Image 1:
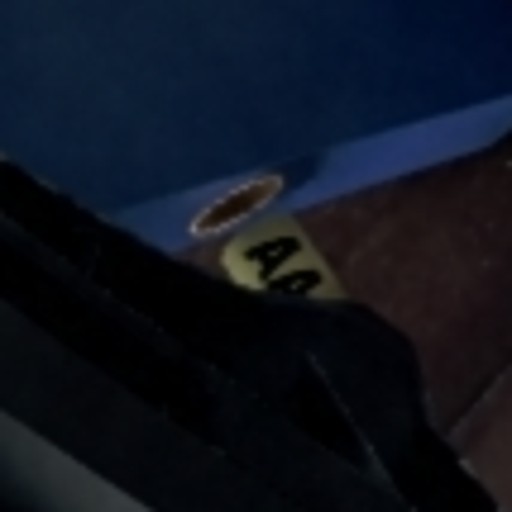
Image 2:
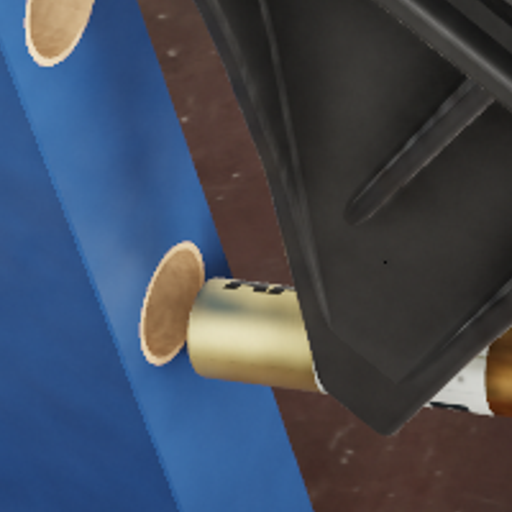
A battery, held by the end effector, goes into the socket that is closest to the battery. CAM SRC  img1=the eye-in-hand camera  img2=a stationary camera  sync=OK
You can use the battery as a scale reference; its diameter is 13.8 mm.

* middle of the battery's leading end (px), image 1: [256, 236]
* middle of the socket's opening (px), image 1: [236, 206]
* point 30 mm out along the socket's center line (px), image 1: [328, 361]
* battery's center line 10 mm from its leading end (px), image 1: [287, 284]
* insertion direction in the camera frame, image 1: [-0.50, -0.84, 0.20]
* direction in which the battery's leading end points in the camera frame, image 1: [-0.52, -0.78, 0.33]
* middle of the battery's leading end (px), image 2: [206, 327]
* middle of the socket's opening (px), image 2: [172, 303]
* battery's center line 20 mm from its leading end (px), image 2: [341, 344]
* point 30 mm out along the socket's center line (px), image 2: [365, 360]
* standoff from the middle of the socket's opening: 5.8 mm
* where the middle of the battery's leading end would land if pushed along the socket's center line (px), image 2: [170, 316]
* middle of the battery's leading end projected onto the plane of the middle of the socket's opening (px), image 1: [239, 207]

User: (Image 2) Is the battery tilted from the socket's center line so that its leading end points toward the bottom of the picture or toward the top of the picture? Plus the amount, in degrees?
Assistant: 9° down

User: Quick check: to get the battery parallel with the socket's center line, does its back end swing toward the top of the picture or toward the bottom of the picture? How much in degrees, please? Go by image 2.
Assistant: 9° down

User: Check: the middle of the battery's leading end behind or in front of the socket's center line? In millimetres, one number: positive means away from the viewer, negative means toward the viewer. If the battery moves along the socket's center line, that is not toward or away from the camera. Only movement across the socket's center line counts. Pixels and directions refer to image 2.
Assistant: 0.6
